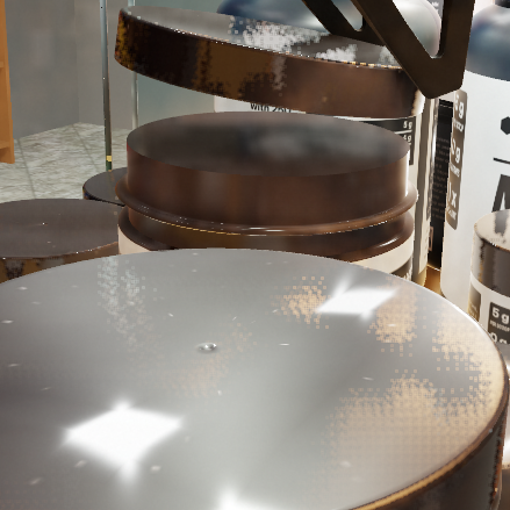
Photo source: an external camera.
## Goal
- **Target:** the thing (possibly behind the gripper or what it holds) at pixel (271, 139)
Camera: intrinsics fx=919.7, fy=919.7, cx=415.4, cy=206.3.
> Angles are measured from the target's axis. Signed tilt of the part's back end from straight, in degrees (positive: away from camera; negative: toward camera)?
+2°
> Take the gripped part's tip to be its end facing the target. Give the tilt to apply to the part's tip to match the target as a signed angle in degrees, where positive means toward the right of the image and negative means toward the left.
+8°
